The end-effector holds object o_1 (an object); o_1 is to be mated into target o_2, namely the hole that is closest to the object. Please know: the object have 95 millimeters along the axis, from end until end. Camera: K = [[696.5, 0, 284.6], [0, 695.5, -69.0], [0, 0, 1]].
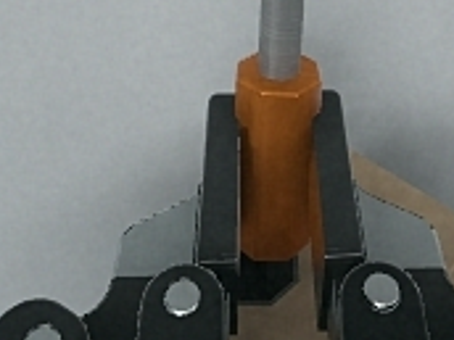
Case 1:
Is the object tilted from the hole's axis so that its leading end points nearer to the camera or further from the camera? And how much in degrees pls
0.3° nearer
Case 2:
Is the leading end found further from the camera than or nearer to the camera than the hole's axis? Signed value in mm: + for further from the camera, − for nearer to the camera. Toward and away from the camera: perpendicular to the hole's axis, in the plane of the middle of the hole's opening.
3.6
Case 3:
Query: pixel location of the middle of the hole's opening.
x=251, y=265
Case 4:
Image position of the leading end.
x=270, y=234
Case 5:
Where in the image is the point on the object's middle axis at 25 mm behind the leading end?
x=275, y=134
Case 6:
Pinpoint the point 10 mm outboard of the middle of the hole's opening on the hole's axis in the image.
x=252, y=227
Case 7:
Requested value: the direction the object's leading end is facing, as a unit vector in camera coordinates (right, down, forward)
[-0.05, 0.93, 0.35]
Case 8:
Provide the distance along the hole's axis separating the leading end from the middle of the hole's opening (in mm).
4.9
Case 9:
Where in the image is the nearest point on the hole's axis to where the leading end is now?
x=252, y=246
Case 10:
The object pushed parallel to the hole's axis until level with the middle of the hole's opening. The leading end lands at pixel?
x=269, y=252
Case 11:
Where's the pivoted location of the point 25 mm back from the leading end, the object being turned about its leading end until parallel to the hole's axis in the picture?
x=275, y=135
